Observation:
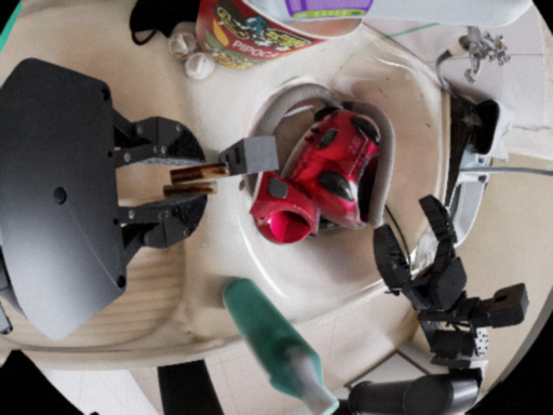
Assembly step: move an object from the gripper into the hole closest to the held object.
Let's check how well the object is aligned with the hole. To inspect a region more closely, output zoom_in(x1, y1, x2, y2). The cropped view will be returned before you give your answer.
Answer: zoom_in(150, 110, 260, 220)
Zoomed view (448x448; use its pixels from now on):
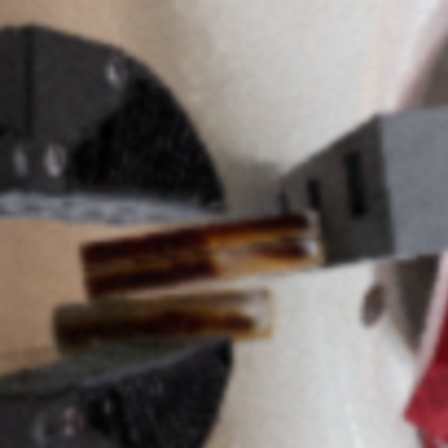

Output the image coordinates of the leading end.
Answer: [317, 239]

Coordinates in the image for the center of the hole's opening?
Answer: [315, 203]

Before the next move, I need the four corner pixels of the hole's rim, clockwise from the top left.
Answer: [306, 178], [317, 172], [324, 229], [313, 232]

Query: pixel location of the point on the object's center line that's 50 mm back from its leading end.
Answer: [98, 270]

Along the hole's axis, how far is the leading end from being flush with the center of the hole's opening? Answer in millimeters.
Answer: 2 mm

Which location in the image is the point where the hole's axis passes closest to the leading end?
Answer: [305, 204]

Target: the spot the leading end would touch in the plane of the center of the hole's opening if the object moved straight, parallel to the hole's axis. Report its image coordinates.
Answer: [327, 238]

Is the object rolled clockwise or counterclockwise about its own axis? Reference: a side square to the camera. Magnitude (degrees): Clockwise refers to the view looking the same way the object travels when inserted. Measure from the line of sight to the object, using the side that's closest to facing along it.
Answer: Hard to tell from this view: probably between 25° clockwise and 14° counterclockwise. I'd look again from closer, or from another side.

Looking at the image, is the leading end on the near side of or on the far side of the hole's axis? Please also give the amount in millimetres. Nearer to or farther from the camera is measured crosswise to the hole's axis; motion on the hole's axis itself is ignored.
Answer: Hard to tell from this view: somewhere between 15 mm to the near side and 3 mm to the far side. I'd look again from closer, or from another side.

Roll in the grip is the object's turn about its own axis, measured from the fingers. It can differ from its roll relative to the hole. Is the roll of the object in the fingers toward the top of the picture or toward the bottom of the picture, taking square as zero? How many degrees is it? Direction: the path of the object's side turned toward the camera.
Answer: Unclear from this view: somewhere between 19° up and 20° down. A closer look or another angle would help.

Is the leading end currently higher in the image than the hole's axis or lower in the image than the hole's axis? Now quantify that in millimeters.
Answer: Lower, 8 mm

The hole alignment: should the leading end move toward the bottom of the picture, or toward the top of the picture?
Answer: Up

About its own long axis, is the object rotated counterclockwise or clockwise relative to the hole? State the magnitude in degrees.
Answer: Hard to tell from this view: probably between 22° clockwise and 17° counterclockwise. I'd look again from closer, or from another side.

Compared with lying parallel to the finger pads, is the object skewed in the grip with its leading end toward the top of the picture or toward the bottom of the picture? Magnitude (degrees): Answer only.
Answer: Up, 4°
